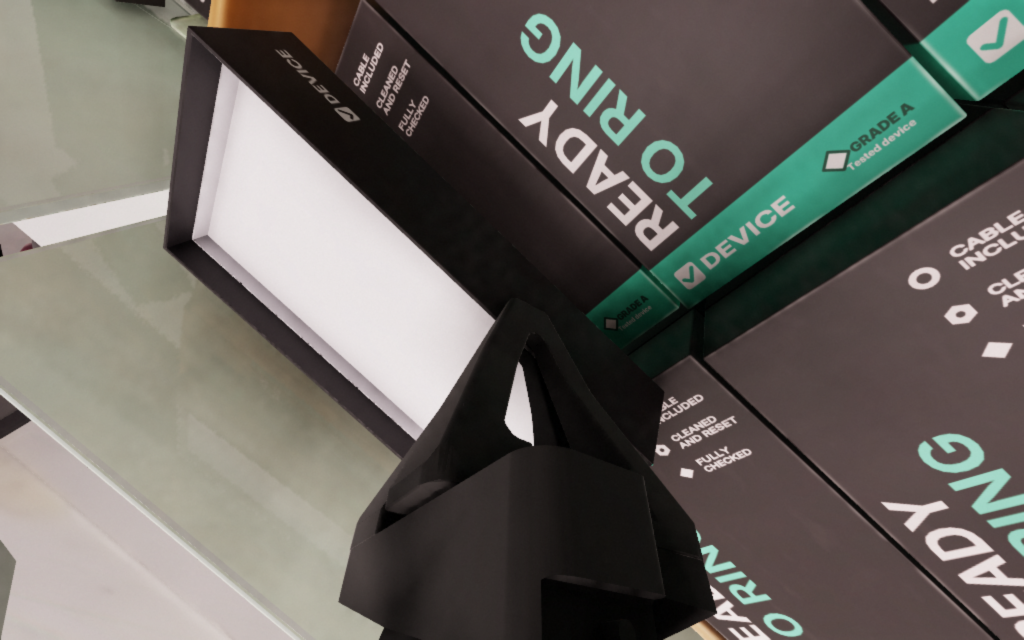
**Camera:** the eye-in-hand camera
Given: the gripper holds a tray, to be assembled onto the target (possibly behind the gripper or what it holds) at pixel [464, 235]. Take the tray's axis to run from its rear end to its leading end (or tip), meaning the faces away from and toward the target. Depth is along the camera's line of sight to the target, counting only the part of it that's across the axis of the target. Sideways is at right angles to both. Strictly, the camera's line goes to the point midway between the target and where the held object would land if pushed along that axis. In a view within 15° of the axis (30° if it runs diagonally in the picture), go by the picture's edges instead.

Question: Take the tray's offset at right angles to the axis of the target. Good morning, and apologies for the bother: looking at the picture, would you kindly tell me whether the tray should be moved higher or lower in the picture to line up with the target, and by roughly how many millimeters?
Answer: Higher, by 13 mm

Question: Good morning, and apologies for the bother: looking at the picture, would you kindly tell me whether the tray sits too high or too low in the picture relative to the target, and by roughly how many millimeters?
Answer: Too low, by 13 mm

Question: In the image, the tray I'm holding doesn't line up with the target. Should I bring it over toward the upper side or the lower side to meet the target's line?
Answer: upper
